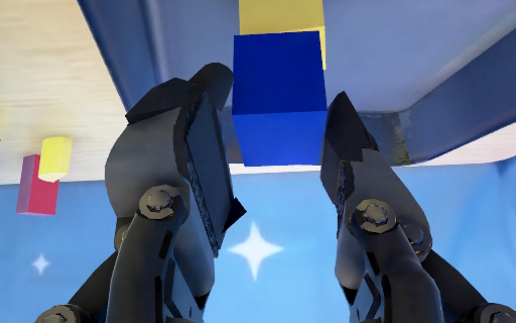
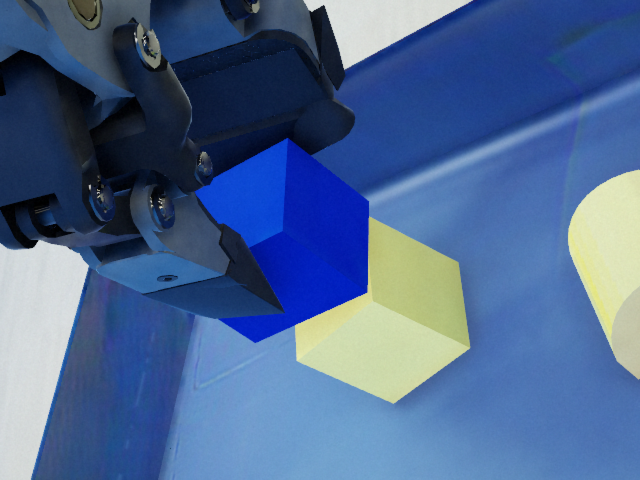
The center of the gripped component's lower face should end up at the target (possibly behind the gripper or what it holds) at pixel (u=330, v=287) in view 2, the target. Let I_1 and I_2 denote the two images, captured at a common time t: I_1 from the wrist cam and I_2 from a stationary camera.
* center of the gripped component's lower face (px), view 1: (277, 69)
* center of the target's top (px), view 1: (286, 55)
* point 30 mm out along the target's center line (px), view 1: (290, 134)
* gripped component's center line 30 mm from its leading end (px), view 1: (280, 142)
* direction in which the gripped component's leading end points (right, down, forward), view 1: [-0.01, -0.90, 0.43]
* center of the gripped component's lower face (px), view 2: (312, 272)
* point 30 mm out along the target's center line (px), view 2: (231, 238)
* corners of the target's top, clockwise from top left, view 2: (291, 274), (364, 213), (372, 301), (295, 361)
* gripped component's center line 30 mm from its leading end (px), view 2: (228, 213)
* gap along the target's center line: 4.2 mm
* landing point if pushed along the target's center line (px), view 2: (325, 279)
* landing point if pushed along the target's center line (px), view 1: (277, 58)
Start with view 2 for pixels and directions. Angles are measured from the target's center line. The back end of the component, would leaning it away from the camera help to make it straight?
Yes
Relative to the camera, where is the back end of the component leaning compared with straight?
Toward the camera
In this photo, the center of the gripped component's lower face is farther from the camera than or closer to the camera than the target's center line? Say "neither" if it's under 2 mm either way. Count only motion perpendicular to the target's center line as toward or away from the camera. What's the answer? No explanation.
farther
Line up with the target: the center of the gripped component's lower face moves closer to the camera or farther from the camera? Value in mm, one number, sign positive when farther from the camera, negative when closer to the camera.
-3.8
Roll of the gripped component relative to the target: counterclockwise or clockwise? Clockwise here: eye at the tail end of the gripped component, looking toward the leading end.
clockwise
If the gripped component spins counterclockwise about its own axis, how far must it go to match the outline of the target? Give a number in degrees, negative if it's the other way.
7
